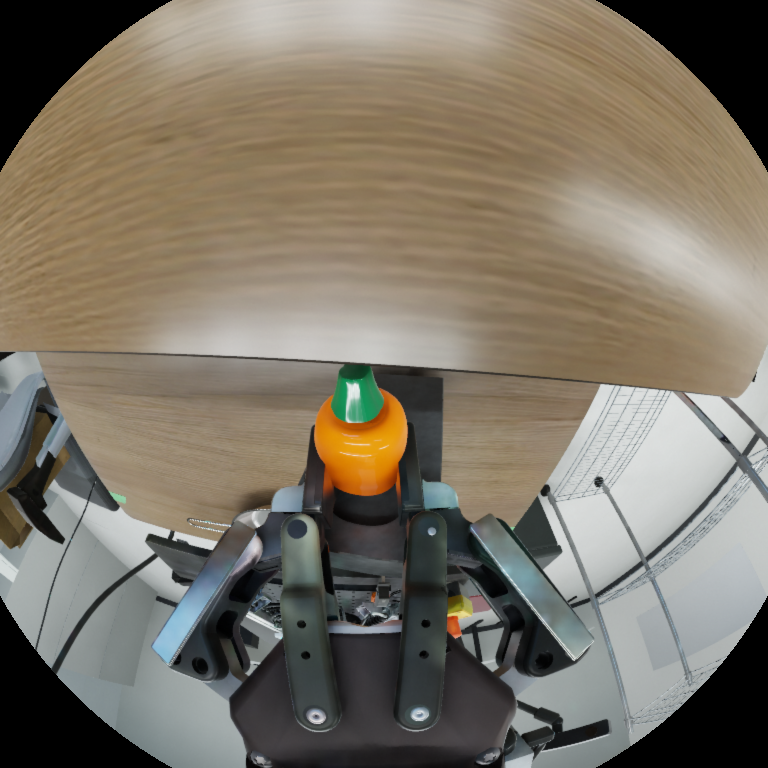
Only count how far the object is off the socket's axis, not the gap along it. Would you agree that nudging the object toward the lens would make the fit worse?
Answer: No
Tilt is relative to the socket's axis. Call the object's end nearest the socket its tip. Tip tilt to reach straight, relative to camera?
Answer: 12° toward the camera.
